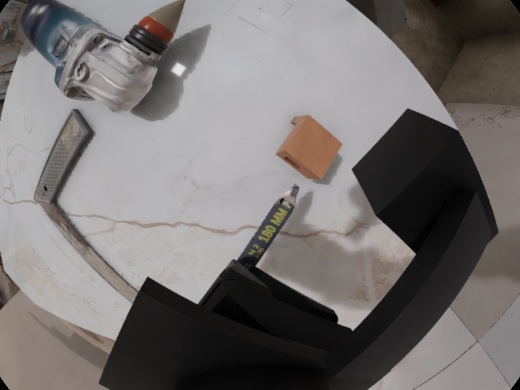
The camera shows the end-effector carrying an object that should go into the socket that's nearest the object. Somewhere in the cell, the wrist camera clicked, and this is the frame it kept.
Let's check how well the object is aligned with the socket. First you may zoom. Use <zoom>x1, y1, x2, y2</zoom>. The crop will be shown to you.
<zoom>260, 130, 380, 250</zoom>
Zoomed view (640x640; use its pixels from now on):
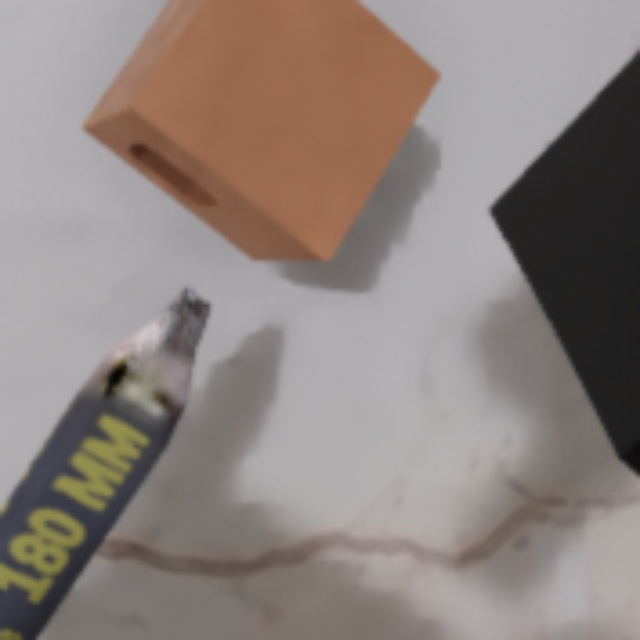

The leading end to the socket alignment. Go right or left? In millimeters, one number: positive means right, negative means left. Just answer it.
-12

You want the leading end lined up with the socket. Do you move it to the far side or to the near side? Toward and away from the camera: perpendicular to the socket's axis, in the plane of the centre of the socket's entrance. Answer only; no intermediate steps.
far side
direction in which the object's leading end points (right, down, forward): [0.55, -0.84, 0.02]
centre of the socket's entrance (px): (171, 175)
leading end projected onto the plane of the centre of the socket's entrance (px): (255, 209)

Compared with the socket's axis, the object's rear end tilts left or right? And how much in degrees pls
right, 0.6 degrees
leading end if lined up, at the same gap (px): (117, 257)
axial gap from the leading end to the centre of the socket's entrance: 14 mm
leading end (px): (199, 296)
